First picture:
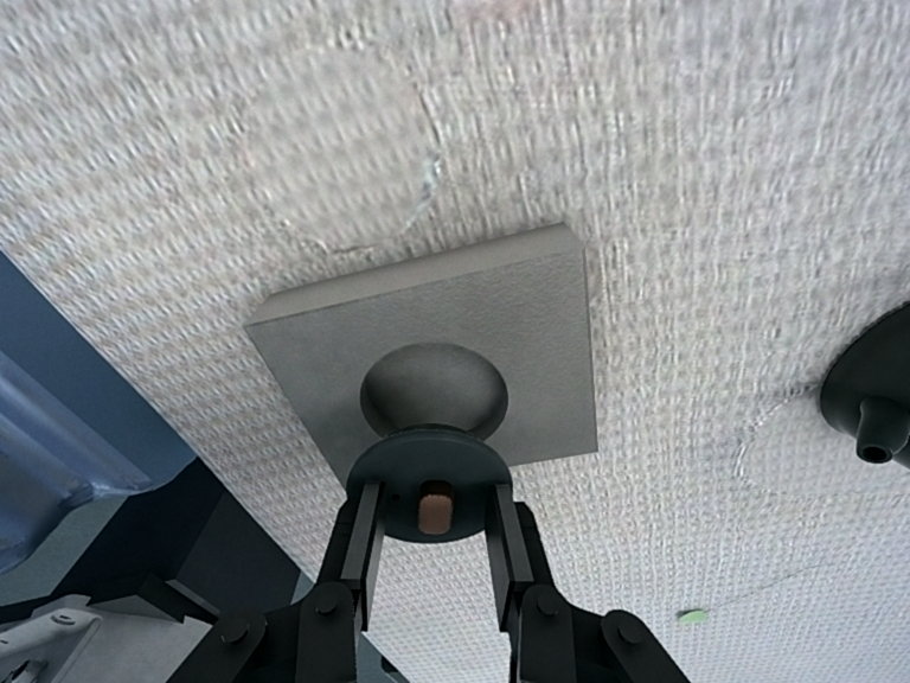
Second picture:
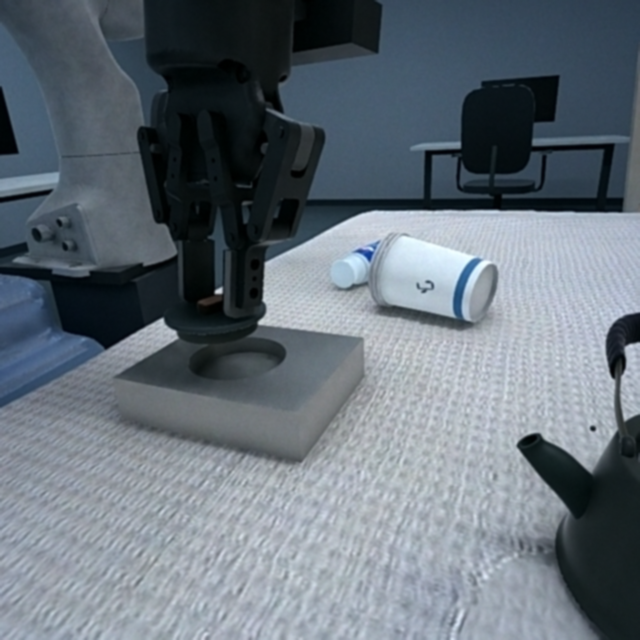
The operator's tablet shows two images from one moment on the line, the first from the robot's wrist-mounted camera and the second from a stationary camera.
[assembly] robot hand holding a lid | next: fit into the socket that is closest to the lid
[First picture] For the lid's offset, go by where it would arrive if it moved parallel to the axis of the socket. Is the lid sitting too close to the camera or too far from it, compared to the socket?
Too far
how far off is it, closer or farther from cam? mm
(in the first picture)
farther, 12 mm
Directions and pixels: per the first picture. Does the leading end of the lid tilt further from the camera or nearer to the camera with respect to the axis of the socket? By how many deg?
0.8 deg further
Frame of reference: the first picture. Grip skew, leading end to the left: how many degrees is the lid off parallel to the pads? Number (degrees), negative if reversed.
-0.1
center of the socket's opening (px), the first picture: x=434, y=404
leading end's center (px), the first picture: x=431, y=468
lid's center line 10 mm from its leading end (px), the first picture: x=430, y=490
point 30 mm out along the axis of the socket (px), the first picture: x=431, y=460
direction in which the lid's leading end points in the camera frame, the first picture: [-0.03, -0.53, 0.85]
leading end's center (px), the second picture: x=217, y=328
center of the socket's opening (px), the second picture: x=237, y=356
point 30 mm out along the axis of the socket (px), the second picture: x=232, y=313
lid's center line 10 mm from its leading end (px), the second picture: x=216, y=313
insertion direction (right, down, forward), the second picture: [0.05, 0.93, 0.36]
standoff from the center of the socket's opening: 24 mm
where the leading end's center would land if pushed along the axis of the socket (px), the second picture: x=222, y=363
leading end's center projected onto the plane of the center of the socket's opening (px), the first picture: x=433, y=424
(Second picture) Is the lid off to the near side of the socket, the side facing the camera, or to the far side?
near
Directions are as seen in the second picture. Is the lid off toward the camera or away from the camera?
toward the camera
